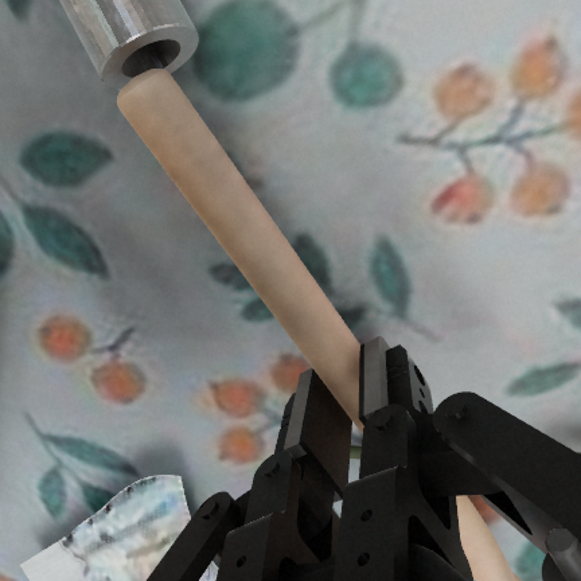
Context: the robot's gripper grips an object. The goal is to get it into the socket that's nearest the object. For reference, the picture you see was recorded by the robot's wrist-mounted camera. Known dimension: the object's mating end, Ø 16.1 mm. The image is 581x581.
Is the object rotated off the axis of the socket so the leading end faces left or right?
Left
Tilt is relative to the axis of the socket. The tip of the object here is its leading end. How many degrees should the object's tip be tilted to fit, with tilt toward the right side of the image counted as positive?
8°
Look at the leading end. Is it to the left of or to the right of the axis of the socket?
Left
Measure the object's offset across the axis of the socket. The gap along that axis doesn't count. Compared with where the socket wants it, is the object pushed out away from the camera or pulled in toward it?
Pulled in
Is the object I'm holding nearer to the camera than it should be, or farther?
It's nearer than it should be.
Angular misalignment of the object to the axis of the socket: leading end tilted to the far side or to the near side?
Near side
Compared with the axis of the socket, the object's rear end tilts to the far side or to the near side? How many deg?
Far side, 19 degrees
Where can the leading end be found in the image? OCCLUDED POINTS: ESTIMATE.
(134, 77)
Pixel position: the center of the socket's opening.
(151, 59)
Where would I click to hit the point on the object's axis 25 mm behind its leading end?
(192, 157)
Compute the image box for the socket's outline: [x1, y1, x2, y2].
[121, 39, 180, 77]
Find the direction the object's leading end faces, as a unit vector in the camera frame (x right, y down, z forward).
[-0.54, -0.79, -0.29]
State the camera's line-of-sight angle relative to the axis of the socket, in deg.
65 degrees
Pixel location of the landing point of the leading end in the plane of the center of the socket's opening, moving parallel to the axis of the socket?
(128, 66)
